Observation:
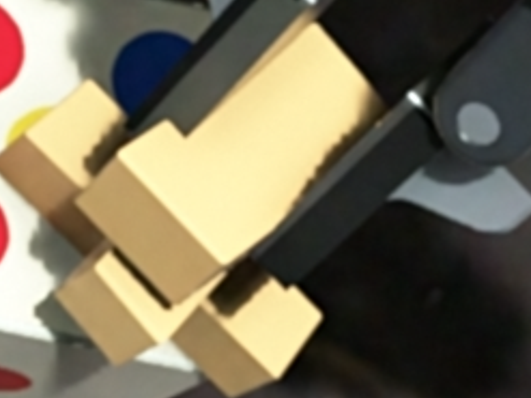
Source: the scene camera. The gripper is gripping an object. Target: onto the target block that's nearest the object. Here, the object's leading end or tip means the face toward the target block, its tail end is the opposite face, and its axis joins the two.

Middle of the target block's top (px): [227, 198]
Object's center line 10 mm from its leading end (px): [251, 155]
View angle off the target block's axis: 30°
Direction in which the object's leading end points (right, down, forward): [-0.49, 0.35, 0.80]
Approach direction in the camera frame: [-0.50, 0.23, 0.84]
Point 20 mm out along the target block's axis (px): [297, 154]
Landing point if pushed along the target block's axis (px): [209, 193]
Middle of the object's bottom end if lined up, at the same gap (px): [236, 193]
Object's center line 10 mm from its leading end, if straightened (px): [252, 165]

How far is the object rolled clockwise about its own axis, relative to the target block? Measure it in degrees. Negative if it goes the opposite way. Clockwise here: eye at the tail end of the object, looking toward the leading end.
10

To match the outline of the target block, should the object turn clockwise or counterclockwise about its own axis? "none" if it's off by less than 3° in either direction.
Counterclockwise

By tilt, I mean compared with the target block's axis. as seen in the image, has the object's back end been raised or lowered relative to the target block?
it's been raised.

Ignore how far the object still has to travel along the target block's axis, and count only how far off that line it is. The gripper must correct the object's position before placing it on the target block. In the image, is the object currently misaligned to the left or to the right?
To the left

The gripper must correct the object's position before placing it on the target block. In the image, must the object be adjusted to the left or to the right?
To the right
